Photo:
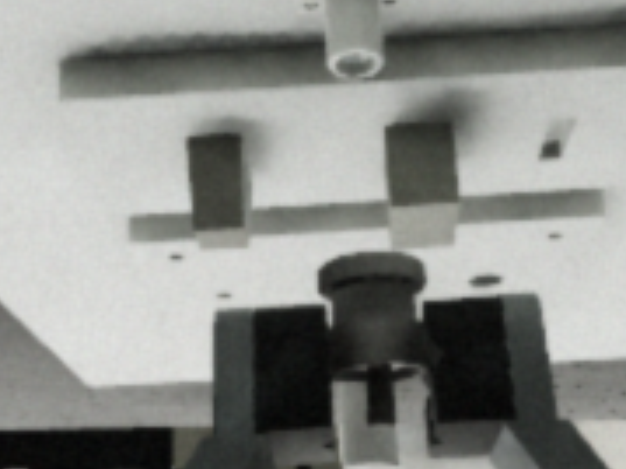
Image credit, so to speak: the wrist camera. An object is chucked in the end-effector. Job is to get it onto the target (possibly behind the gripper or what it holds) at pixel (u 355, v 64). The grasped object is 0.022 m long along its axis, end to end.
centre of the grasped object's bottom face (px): (370, 267)
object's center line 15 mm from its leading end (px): (378, 375)
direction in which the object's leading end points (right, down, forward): [-0.05, -0.96, 0.29]
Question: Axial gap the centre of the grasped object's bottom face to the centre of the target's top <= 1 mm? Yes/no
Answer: no
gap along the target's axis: 32 mm
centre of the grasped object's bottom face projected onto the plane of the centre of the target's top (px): (357, 64)
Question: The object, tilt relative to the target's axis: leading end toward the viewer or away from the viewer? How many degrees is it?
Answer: 2.0° toward
